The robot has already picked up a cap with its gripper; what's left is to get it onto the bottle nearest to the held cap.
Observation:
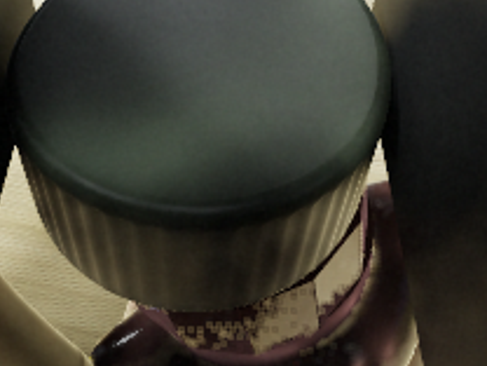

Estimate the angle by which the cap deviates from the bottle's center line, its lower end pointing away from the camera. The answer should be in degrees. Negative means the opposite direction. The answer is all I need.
5

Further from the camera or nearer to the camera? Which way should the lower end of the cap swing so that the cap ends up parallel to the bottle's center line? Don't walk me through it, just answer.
Nearer

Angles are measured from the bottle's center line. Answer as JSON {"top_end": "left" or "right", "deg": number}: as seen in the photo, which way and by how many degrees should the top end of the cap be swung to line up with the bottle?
{"top_end": "left", "deg": 8}

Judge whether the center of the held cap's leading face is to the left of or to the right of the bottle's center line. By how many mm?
Left, 2.1 mm
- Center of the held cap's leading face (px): [198, 156]
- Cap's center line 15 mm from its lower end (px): [196, 79]
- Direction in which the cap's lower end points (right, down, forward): [-0.01, 0.66, 0.75]
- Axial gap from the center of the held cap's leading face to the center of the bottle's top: 5.4 mm
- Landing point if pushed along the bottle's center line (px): [206, 181]
